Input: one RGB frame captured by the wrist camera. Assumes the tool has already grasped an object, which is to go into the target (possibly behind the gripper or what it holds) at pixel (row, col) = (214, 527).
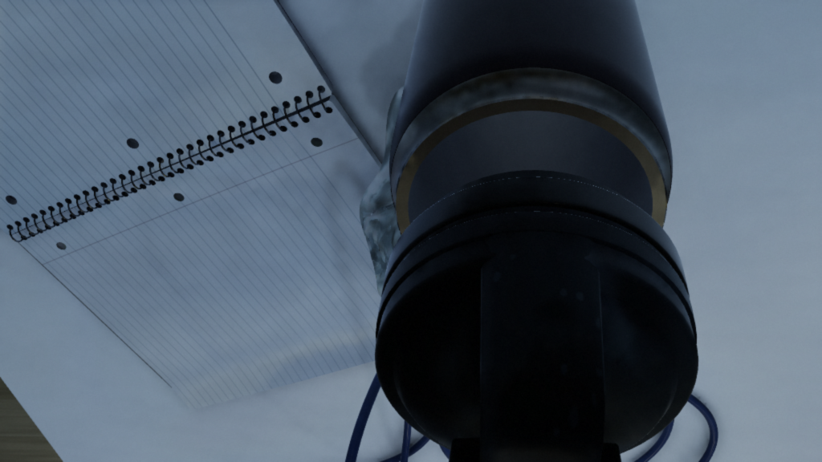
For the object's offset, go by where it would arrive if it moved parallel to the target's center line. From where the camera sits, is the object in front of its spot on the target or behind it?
behind
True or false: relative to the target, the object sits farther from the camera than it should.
True
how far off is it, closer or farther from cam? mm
farther, 3 mm
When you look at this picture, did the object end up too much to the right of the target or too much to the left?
right
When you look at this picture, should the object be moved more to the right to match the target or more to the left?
left
